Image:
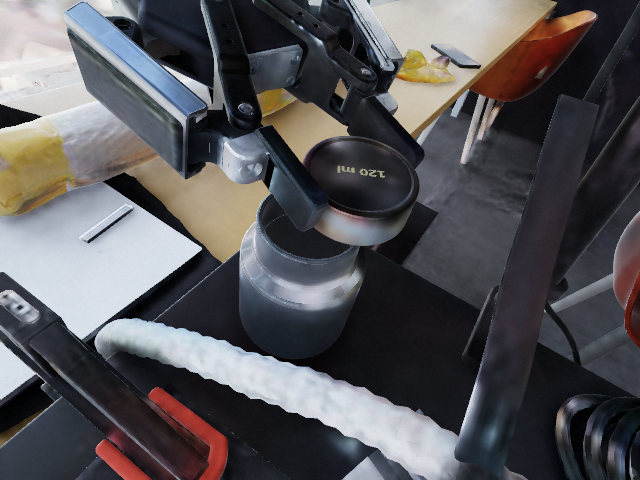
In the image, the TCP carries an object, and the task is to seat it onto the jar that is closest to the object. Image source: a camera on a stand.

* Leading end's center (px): (353, 201)
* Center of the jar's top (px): (311, 217)
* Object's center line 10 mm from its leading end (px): (357, 184)
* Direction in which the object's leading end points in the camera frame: [-0.12, 0.64, 0.76]
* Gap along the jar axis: 2.9 mm
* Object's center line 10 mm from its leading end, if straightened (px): (358, 183)
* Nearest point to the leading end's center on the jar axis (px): (312, 212)
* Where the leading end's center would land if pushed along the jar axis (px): (351, 206)

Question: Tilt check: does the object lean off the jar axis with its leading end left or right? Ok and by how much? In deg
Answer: 2° right

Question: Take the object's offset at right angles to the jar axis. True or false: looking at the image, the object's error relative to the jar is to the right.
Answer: True

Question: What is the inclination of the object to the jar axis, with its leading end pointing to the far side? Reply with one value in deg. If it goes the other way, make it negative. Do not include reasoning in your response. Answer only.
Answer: 4

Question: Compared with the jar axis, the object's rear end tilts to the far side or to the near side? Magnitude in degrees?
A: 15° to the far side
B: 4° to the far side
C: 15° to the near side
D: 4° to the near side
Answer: D

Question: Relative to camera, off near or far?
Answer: Far

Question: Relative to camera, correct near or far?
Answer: Near
